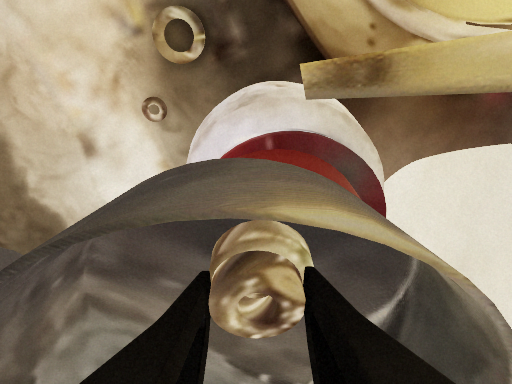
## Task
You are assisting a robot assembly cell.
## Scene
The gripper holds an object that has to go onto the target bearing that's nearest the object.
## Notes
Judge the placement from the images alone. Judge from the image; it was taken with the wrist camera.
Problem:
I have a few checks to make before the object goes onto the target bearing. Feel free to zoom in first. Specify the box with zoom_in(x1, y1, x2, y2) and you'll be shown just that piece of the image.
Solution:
zoom_in(140, 164, 360, 384)
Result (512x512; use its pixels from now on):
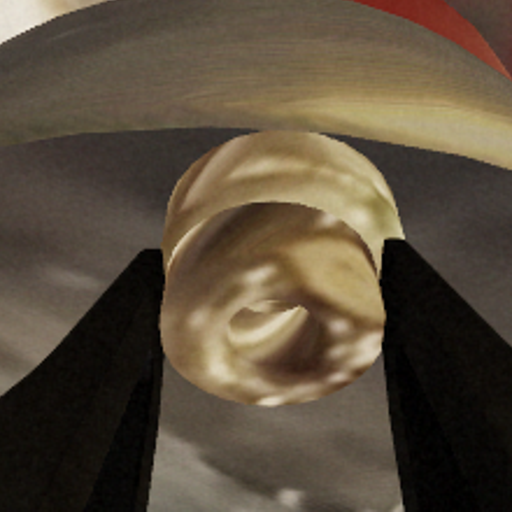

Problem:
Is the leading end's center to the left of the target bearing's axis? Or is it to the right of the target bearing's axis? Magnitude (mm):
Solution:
Left, 2.0 mm

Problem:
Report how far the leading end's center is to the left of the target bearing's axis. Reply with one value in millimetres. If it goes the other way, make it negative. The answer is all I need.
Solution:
2.0

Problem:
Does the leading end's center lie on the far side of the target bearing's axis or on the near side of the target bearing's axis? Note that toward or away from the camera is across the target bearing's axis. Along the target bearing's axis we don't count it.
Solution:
Far side

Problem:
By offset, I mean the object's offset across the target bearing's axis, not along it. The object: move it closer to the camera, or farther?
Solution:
Closer

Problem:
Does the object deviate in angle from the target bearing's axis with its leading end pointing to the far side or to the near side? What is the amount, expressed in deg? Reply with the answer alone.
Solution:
Near side, 2°

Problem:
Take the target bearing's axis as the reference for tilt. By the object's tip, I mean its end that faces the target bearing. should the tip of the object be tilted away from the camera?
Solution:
yes

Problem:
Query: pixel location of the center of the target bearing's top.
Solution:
[283, 268]

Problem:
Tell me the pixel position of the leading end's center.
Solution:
[272, 282]

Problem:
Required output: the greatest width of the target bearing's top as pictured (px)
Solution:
247 px

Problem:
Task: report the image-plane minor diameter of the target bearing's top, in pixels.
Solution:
189 px

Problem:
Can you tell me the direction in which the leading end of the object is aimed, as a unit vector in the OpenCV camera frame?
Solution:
[-0.01, -0.49, 0.87]

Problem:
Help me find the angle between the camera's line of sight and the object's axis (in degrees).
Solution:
46°

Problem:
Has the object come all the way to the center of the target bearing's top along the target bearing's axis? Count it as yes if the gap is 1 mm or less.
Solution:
Yes

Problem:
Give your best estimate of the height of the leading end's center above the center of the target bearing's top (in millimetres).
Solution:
0.9 mm

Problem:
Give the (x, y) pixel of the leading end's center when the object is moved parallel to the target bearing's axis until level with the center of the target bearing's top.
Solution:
[271, 279]

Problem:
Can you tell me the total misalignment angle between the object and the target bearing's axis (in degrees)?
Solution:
2°
